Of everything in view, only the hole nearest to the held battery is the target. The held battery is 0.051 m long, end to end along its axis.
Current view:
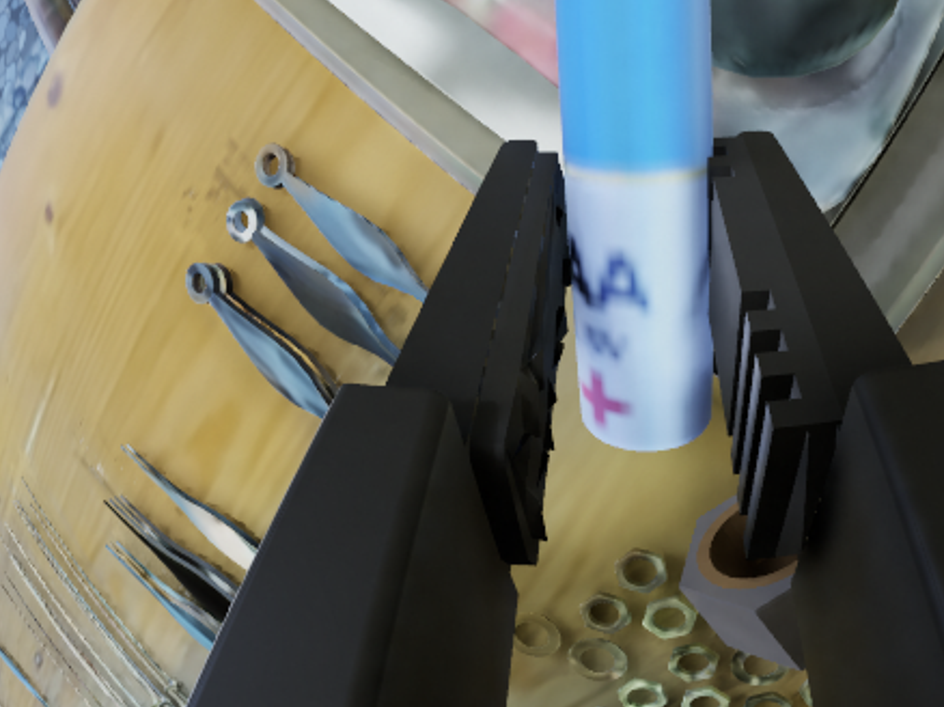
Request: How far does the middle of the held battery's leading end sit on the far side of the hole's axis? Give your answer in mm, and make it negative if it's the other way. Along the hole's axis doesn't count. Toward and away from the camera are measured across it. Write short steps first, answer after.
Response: Leading end at [646, 420], hole at [766, 533]
Gap along the axis ≈ 30.1 mm
Pushed straight in, it lands at [751, 573]
Its miss has a component of 26.3 px towards the camera
Scale that way ≈ 4.49 px/mm
Offset = 26.3 / 4.49 = 5.9 mm
Answer: -5.9

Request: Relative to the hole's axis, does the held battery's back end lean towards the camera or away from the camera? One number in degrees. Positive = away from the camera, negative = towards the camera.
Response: -13

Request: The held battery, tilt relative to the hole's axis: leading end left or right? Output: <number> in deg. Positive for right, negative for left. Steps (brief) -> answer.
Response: Leading end at [646, 420]
30 mm back along its center line: [639, 174]
If it were straight, that would be at [514, 201]
The difference has a component of 119.5 px right
At about 9.64 px/mm, that's 119.5 / 9.64 = 12.4 mm
Its back end leans asin(12.4 / 30) = 24° that way, so its leading end points left
Answer: -24
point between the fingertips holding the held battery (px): [640, 206]
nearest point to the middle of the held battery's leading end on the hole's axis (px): [670, 381]
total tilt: 27°
